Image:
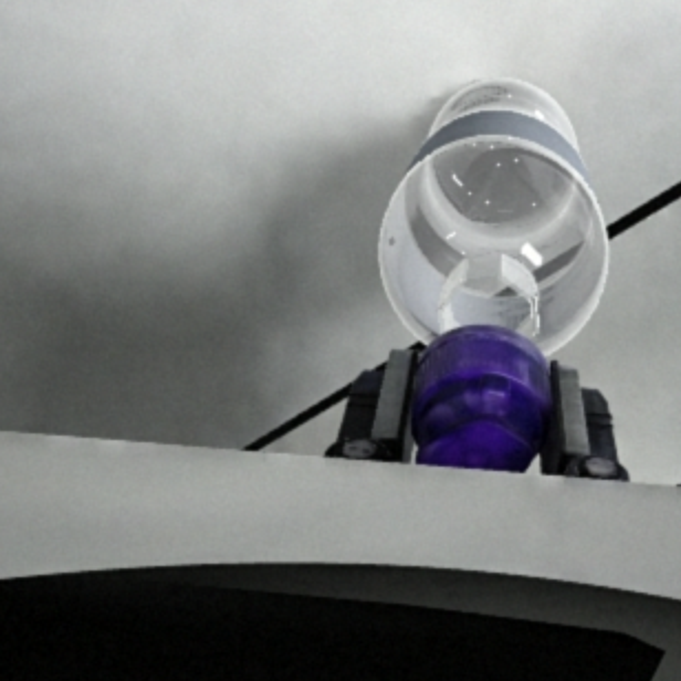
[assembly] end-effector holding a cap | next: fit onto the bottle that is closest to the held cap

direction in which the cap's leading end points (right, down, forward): [-0.03, -0.60, 0.80]
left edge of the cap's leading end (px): (412, 376)
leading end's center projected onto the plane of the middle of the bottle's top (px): (486, 339)
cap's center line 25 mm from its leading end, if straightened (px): (478, 433)
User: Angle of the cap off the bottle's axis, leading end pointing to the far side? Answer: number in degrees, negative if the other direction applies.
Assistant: -12
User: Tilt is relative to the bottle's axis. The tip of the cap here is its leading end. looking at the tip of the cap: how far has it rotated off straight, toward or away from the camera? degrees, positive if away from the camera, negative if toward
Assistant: -12°
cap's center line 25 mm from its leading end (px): (478, 453)
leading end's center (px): (482, 381)
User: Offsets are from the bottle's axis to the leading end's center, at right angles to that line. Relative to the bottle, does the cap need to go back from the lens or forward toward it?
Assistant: Forward toward the lens, 4.4 mm.
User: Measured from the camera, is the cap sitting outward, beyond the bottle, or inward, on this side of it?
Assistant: Outward
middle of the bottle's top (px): (487, 323)
